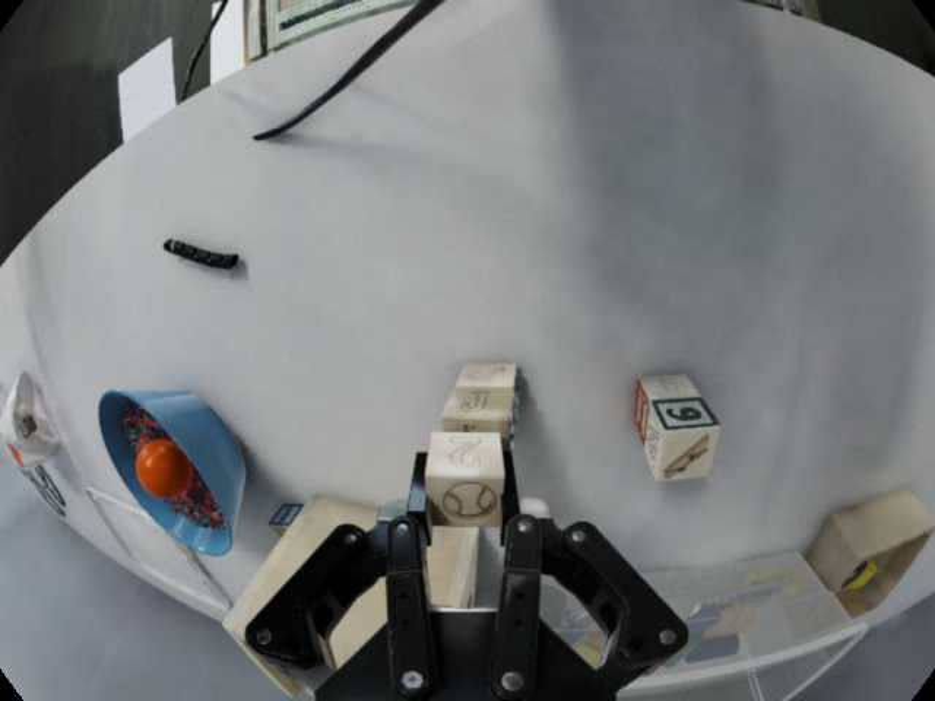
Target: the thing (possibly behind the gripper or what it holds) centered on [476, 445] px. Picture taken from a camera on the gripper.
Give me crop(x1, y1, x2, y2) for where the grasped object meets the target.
crop(390, 370, 550, 530)
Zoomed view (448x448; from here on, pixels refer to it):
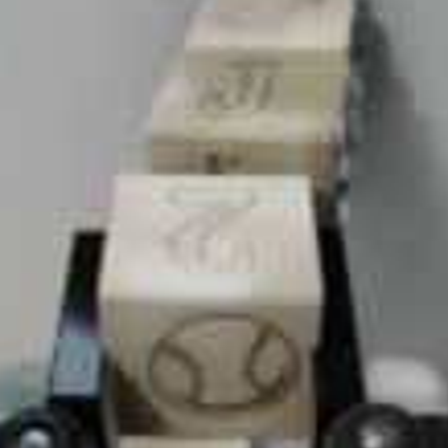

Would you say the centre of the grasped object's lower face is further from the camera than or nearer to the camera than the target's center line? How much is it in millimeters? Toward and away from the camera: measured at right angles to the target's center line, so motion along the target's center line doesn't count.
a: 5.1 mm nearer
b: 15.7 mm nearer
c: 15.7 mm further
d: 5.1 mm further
d

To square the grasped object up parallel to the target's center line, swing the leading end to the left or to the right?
Right

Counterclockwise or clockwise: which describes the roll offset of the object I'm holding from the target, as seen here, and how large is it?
Clockwise, 5°.

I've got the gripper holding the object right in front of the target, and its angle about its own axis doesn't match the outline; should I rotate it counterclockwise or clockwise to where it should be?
Rotate it 5° counterclockwise.
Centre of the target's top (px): (242, 211)
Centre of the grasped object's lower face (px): (212, 246)
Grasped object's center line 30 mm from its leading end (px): (210, 374)
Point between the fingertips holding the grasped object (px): (211, 271)
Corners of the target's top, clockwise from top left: (140, 130), (337, 136), (339, 285), (158, 276)
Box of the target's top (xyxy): [140, 130, 339, 285]
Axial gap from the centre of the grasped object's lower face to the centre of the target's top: 4.7 mm
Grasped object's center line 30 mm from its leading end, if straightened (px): (173, 370)
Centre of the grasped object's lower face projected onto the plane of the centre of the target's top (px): (217, 229)
